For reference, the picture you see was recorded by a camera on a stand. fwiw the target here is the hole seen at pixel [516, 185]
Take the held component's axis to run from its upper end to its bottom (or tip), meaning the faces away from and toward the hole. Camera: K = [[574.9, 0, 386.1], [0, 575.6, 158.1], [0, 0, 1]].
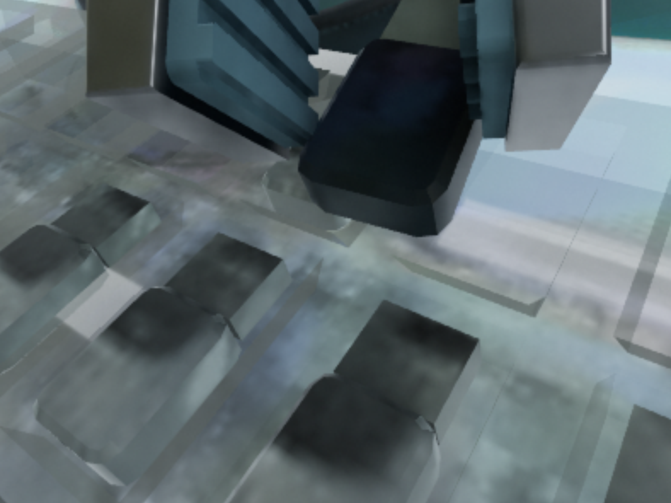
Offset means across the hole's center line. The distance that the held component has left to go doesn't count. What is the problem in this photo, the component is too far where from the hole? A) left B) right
A
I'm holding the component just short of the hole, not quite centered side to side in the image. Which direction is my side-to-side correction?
Rightward.
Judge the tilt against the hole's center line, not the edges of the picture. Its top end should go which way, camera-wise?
Away from the camera.
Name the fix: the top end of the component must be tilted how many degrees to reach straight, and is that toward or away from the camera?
13 degrees away from the camera
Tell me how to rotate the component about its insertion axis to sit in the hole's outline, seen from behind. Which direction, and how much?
Clockwise, 8 degrees
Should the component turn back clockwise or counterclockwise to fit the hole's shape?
clockwise
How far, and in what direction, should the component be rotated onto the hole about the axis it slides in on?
8 degrees clockwise
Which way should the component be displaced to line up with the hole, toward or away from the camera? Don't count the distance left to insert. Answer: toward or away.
away
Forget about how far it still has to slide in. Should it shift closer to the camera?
No
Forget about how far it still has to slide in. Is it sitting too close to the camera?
Yes
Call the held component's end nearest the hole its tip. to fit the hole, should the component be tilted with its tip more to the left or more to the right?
right
